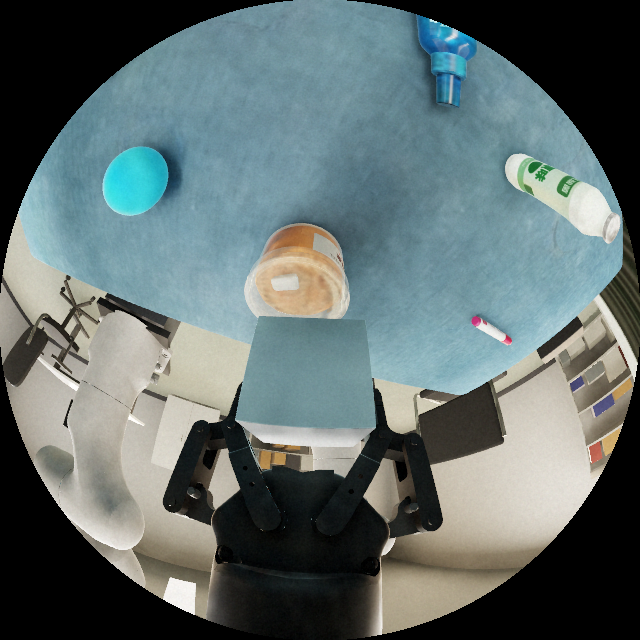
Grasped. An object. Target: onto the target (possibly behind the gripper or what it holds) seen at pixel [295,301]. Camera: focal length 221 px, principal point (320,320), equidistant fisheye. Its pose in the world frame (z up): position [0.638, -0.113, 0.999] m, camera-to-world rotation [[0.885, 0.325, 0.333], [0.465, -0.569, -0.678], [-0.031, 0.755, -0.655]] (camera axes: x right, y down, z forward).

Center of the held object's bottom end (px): (311,347)
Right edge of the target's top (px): (348,307)
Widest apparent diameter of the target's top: 106 px
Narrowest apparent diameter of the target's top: 77 px
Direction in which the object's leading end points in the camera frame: [0.03, -0.76, 0.65]
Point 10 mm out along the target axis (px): (294,310)
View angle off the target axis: 45°
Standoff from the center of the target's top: 3.1 cm
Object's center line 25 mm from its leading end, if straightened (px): (309,376)
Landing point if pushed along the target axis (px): (313,316)
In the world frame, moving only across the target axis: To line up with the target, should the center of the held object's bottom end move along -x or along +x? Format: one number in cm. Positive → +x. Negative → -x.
-2.1
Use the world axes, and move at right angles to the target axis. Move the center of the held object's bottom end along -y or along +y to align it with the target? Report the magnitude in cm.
0.9 cm +y
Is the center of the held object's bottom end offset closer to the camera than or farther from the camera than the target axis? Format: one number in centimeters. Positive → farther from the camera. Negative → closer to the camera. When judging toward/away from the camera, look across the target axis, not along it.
1.6
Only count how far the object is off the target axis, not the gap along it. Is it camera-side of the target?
No.
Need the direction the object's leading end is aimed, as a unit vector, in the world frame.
[-0.01, 0.01, -1.00]
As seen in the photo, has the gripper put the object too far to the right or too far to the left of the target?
It has put it too far to the right.
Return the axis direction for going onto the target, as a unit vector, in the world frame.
[0.00, 0.00, -1.00]
